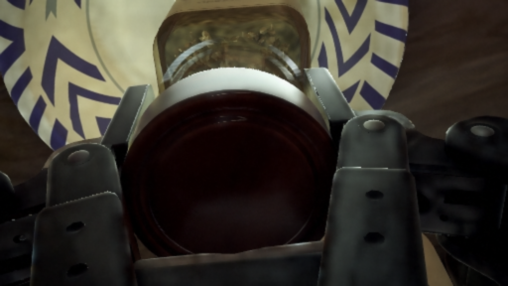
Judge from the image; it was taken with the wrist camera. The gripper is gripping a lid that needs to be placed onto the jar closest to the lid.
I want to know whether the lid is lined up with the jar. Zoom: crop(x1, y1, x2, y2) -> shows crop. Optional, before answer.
crop(100, 0, 380, 280)
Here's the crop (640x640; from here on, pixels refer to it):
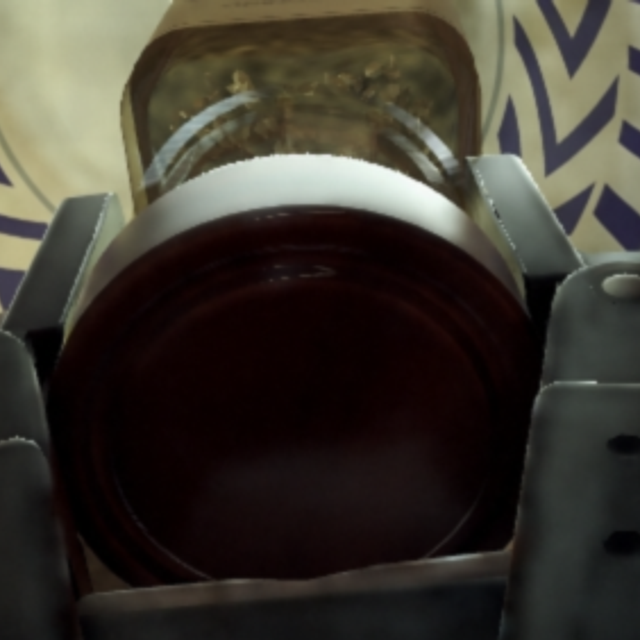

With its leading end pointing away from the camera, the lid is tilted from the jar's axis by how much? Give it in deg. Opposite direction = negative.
1

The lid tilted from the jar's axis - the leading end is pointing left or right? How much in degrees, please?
left, 3°

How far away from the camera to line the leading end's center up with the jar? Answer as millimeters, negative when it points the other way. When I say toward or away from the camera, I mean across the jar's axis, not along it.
0.6

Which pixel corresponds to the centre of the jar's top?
(303, 307)

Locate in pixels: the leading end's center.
(302, 373)

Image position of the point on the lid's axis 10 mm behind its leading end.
(304, 432)

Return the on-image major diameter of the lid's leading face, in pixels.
460 px

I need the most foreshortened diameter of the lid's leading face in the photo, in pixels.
400 px

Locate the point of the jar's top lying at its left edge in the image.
(124, 295)

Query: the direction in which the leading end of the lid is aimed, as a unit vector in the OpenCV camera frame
[-0.06, -0.47, 0.88]

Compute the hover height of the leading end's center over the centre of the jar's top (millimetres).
14.2 mm

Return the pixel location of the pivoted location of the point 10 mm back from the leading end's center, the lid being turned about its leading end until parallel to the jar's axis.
(298, 434)

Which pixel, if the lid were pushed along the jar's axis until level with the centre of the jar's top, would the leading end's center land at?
(306, 302)
